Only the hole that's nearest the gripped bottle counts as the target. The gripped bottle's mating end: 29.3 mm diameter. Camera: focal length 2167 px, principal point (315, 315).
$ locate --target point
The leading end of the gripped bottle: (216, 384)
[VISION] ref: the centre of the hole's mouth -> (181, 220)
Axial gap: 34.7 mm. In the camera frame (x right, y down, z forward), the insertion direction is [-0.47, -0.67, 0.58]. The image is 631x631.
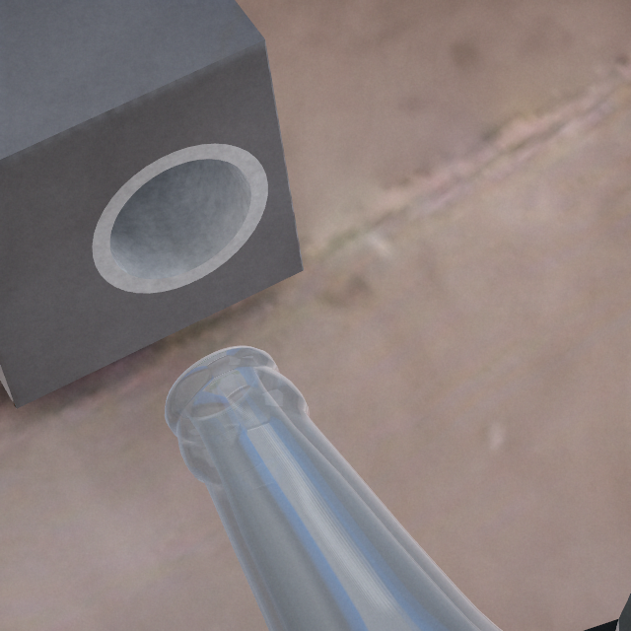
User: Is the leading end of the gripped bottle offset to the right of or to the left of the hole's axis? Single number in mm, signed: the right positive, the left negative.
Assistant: -13.8
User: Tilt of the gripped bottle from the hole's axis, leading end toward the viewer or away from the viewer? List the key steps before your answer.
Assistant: If it were straight, the gripped bottle would be seen about 55° from end-on
It's seen about 57° from end-on
Its tail end leans 57 - 55 = 2° away from the viewer, so its leading end points toward the viewer
=> toward
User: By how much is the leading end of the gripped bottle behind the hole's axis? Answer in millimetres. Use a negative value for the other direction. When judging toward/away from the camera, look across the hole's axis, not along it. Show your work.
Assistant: Leading end at (216, 384), hole at (181, 220)
Gap along the axis ≈ 34.7 mm
Pushed straight in, it lands at (148, 280)
Its miss has a component of 32.5 px away from the viewer
Scale that way ≈ 2.78 px/mm
Offset = 32.5 / 2.78 = 11.7 mm
=> 11.7
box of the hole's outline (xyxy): [110, 159, 251, 279]
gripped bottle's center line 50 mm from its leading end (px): (323, 557)
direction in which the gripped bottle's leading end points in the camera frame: [-0.47, -0.70, 0.54]
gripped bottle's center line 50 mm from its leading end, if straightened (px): (323, 551)
